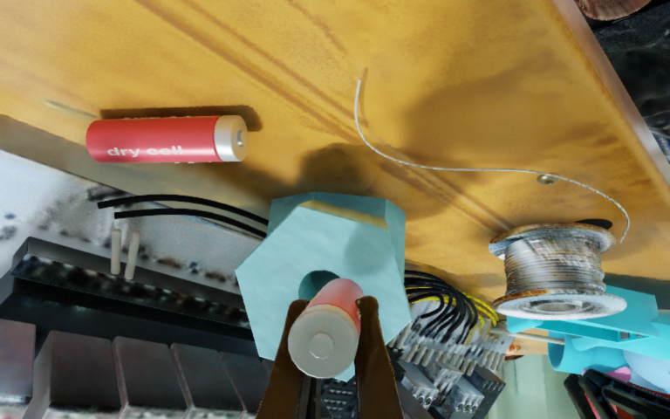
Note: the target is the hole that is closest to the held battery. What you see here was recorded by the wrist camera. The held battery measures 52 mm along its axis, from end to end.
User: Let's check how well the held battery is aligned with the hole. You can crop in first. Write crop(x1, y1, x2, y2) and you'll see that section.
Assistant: crop(280, 240, 430, 390)
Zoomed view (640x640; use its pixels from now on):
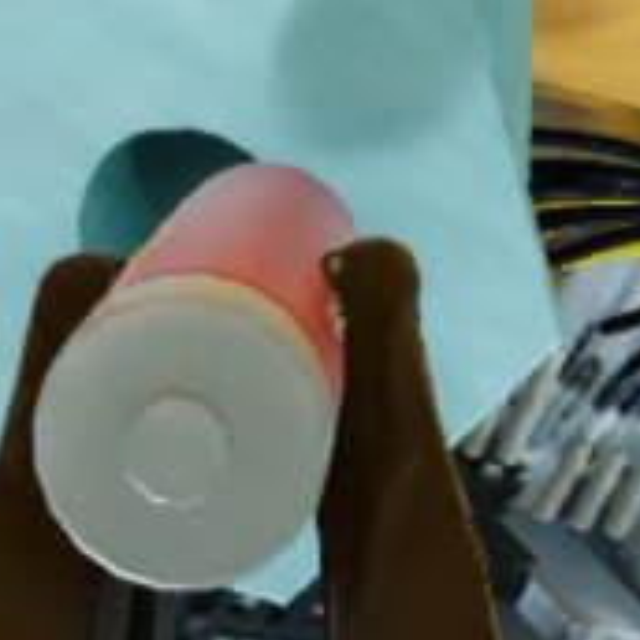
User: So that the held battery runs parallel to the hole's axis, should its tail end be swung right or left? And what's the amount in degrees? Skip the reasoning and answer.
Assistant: right, 1°
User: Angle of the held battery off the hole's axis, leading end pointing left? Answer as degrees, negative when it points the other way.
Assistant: -1
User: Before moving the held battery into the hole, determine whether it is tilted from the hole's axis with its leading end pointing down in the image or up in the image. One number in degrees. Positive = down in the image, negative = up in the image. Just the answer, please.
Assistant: +5
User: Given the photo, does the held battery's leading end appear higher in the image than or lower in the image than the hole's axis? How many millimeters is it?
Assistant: 0 mm
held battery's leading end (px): [266, 257]
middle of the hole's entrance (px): [181, 231]
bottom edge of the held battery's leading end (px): [265, 356]
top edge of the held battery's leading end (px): [267, 159]
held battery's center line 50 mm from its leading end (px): [179, 442]
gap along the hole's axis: 5 mm
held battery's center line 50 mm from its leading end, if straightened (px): [200, 528]
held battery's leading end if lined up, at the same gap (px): [173, 249]
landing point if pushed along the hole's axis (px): [271, 239]
